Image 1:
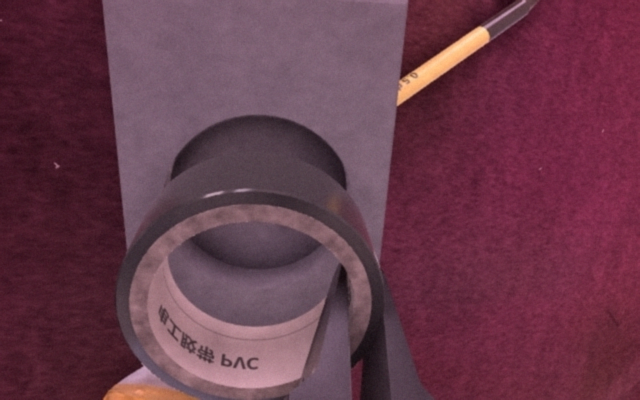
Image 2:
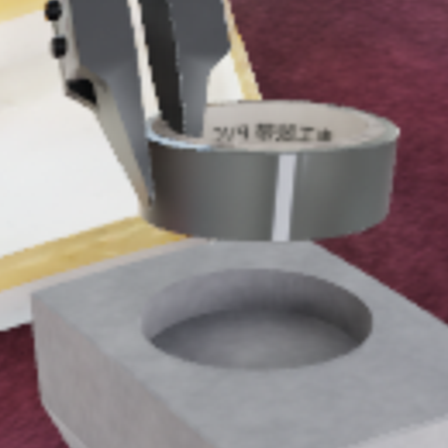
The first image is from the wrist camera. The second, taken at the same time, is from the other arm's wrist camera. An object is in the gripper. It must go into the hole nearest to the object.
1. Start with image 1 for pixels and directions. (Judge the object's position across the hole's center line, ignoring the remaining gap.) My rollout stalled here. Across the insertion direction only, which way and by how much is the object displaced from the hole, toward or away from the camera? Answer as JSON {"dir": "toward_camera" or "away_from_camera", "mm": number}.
{"dir": "away_from_camera", "mm": 0.7}
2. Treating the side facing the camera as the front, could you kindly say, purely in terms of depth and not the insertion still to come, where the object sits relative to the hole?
Behind it
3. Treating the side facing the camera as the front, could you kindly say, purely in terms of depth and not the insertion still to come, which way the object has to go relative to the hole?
Toward the front
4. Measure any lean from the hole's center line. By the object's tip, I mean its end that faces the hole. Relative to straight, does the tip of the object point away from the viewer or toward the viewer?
toward
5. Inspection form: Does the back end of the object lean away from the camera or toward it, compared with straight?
The back end leans 4° away from the camera.
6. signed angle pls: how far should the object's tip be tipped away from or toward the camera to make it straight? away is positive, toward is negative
+4°
